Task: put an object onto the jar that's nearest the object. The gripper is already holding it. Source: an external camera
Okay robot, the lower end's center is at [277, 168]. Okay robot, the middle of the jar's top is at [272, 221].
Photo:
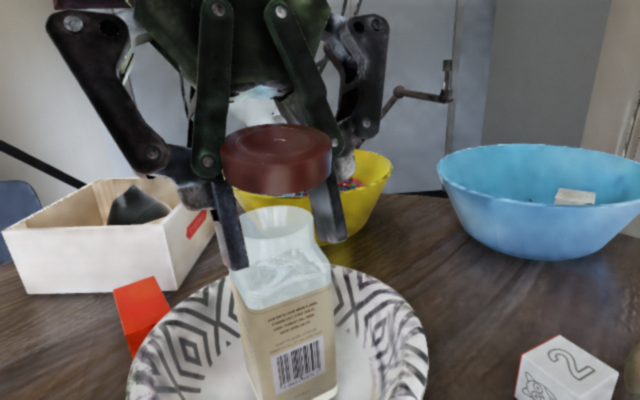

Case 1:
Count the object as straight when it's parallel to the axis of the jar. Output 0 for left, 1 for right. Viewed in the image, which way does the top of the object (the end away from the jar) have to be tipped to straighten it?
0

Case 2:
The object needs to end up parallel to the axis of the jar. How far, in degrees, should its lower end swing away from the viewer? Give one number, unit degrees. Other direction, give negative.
-9

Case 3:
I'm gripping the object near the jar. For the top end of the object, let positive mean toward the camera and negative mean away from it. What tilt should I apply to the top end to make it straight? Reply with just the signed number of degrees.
-9
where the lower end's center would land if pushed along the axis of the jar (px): [284, 229]

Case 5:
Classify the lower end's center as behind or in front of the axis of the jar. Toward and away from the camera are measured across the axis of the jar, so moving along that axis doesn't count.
in front

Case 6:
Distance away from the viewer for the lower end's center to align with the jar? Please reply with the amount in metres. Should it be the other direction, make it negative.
0.0096
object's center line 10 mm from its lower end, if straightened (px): [275, 145]
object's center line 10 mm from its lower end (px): [276, 146]
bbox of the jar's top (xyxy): [229, 205, 313, 241]
